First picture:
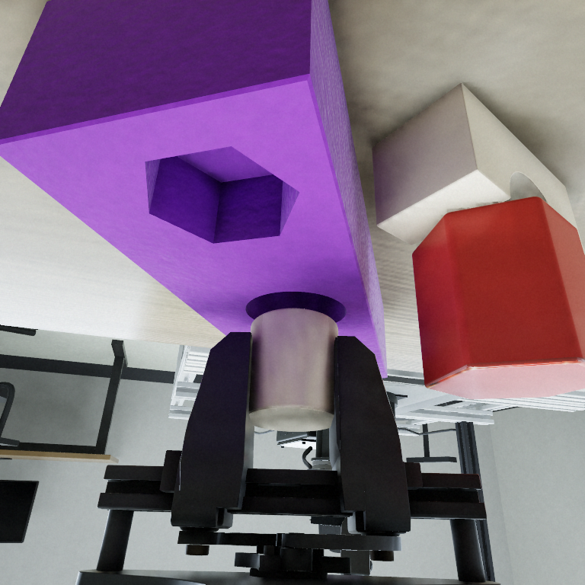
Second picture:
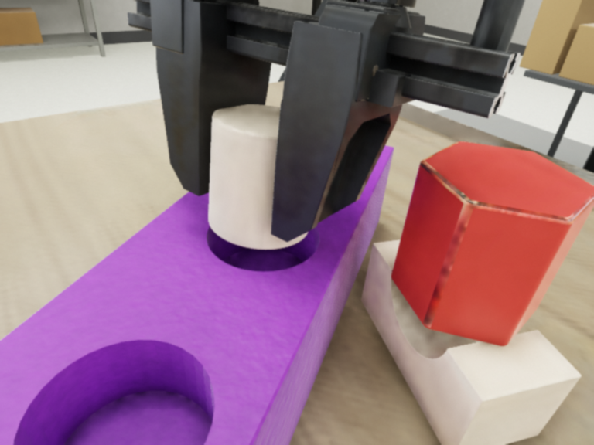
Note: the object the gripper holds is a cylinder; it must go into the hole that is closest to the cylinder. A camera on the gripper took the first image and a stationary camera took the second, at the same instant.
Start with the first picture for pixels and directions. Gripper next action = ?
Tilt the cylinder's rear end 7° to the far side, pivoting on its leading end. Move the cylinder 1.9 mm to the near side. Then push it straight in.
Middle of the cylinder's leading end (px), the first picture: (294, 328)
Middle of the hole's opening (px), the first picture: (295, 312)
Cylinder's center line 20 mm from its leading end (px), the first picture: (293, 386)
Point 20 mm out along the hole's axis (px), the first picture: (293, 371)
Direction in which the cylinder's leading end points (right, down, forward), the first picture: [0.02, -0.86, 0.52]
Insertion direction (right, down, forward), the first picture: [0.03, -0.91, 0.41]
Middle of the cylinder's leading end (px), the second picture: (259, 223)
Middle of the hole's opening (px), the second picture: (263, 234)
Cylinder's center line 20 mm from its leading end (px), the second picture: (266, 158)
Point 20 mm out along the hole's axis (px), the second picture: (265, 175)
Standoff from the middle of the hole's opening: 4.9 mm
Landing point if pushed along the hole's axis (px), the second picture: (259, 236)
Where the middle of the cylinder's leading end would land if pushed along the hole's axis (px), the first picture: (294, 314)
